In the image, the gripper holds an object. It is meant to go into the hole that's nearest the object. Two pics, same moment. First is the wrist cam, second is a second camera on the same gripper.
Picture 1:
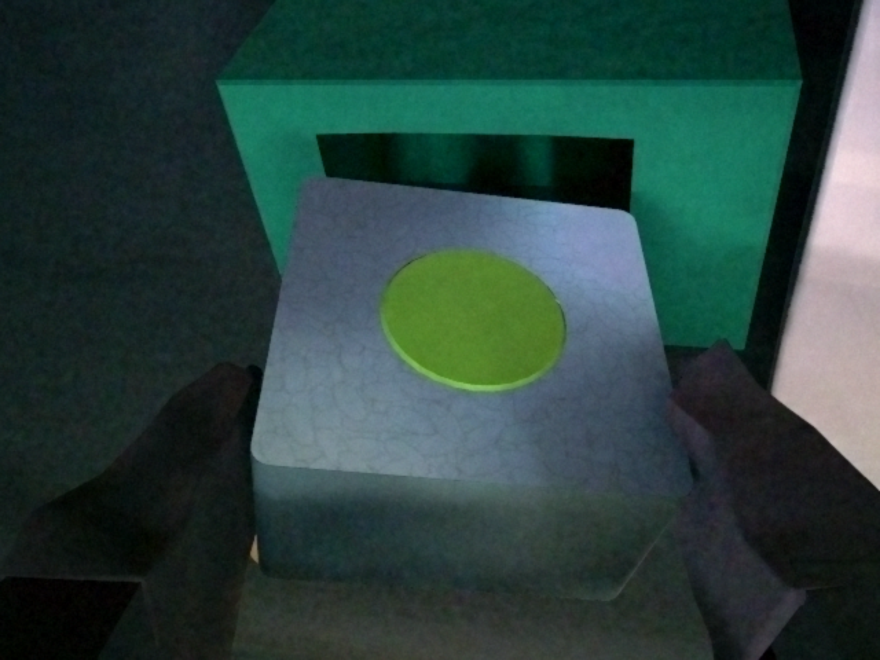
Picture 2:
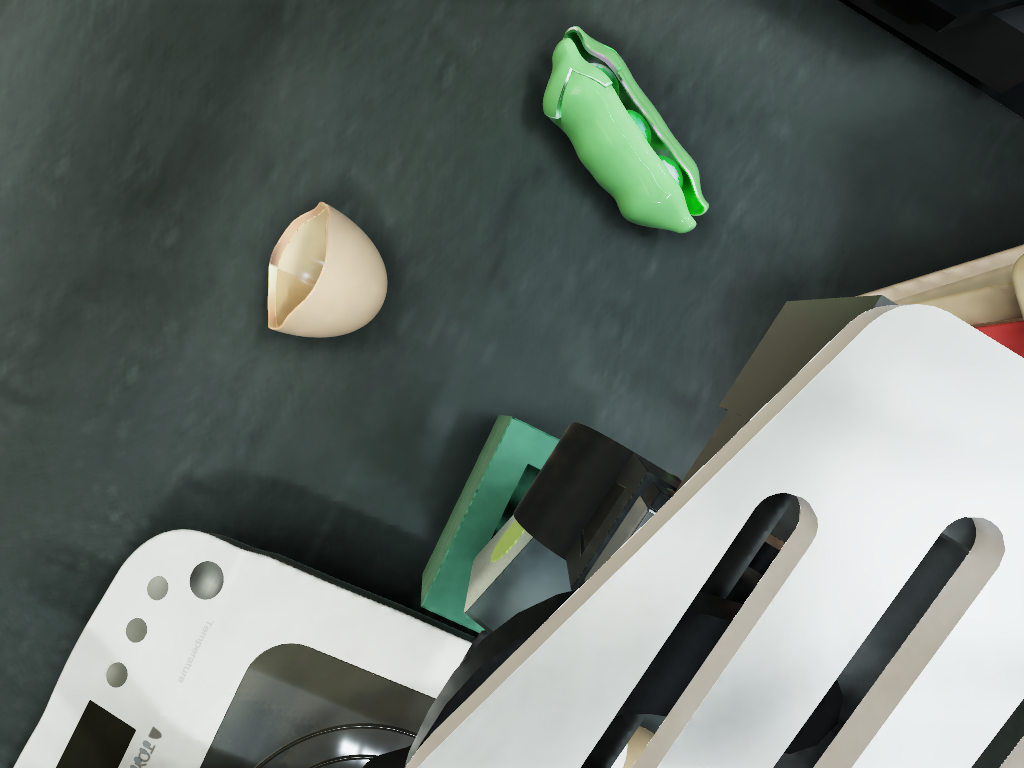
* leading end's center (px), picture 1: (457, 260)
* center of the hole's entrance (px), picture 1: (475, 212)
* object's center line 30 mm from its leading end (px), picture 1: (458, 474)
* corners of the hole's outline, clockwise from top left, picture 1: (314, 131), (634, 136), (624, 287), (350, 272)
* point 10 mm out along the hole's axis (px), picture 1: (461, 262)
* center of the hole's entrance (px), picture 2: (533, 532)
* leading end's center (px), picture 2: (538, 537)
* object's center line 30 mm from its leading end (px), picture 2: (542, 576)
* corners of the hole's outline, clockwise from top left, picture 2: (526, 463), (589, 493), (539, 602), (474, 572)
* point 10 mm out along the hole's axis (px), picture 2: (538, 538)
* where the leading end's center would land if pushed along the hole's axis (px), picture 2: (533, 530)
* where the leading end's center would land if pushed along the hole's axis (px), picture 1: (471, 211)
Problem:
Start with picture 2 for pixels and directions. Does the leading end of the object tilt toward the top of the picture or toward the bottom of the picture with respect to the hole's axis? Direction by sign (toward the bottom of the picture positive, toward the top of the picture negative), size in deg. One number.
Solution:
-8
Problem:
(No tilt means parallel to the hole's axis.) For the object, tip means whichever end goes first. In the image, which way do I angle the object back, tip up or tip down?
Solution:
Tip down
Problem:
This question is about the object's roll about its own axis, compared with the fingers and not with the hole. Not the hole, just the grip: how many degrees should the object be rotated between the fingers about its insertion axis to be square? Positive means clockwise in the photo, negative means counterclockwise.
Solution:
-10°
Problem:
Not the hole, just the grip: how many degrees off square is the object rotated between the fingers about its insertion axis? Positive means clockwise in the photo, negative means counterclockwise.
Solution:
10°
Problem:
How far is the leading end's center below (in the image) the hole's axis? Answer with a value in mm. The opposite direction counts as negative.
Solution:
-0.5
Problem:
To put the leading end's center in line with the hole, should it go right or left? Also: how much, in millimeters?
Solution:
left, 0.3 mm
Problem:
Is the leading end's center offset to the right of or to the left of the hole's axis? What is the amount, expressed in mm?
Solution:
right, 0.3 mm
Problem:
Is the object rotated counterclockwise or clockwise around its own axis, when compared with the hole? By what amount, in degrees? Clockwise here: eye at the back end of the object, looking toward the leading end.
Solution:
clockwise, 14°
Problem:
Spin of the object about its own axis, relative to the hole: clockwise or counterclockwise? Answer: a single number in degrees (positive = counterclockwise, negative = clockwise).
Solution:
-14
